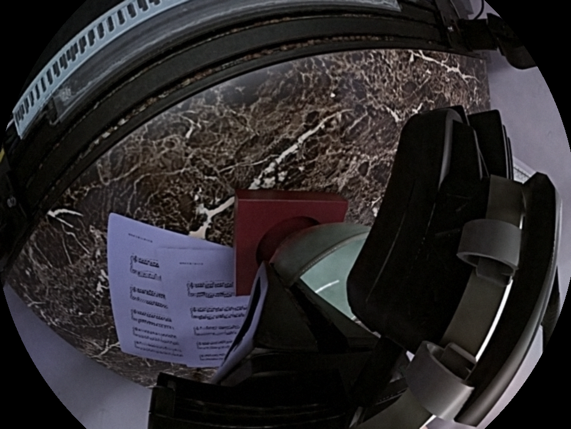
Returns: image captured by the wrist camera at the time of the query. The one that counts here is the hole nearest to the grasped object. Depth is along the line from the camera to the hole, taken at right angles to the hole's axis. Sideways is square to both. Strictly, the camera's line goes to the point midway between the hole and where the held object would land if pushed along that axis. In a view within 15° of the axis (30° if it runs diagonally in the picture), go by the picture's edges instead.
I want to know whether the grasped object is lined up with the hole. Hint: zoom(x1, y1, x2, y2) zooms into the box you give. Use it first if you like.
zoom(190, 180, 370, 360)
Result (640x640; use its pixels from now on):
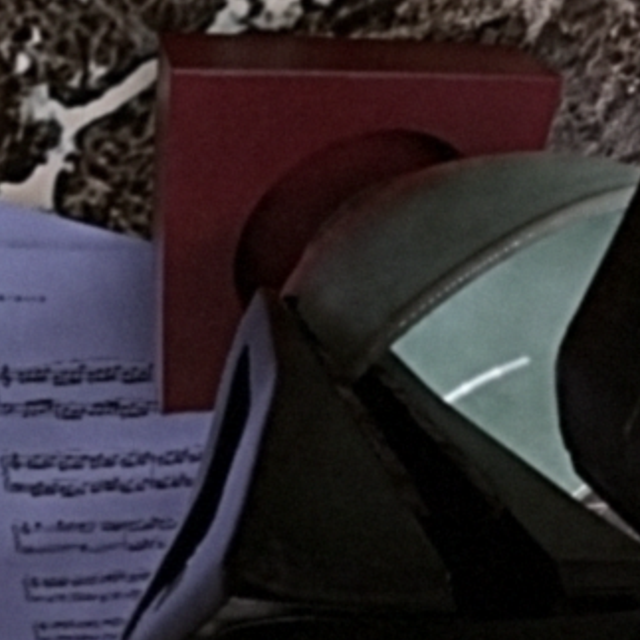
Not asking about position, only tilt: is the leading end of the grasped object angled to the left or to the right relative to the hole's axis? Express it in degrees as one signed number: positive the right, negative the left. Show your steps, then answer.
Leading end at (392, 268)
50 mm back along its center line: (498, 401)
If it were straight, that would be at (482, 402)
The difference has a component of 13.8 px to the right
At about 4.73 px/mm, that's 13.8 / 4.73 = 2.9 mm
Its tail end leans asin(2.9 / 50) = 3° that way, so its leading end points to the left
=> -3
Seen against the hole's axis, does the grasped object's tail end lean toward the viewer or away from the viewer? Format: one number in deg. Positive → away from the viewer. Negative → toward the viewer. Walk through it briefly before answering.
Leading end at (392, 268)
50 mm back along its center line: (498, 401)
If it were straight, that would be at (482, 402)
The difference has a component of 8.4 px away from the viewer
At about 2.48 px/mm, that's 8.4 / 2.48 = 3.4 mm
Its tail end leans asin(3.4 / 50) = 4° that way, so its leading end points toward the viewer
=> 4
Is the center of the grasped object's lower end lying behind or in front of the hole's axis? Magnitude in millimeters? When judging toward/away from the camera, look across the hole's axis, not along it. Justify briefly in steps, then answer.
Leading end at (392, 268), hole at (367, 255)
Gap along the axis ≈ 10.9 mm
Pushed straight in, it lands at (377, 244)
Its miss has a component of 3.3 px toward the viewer
Scale that way ≈ 2.73 px/mm
Offset = 3.3 / 2.73 = 1.2 mm
=> in front, 1.2 mm
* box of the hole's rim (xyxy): [234, 129, 487, 358]
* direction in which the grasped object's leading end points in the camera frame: [-0.40, -0.44, 0.81]
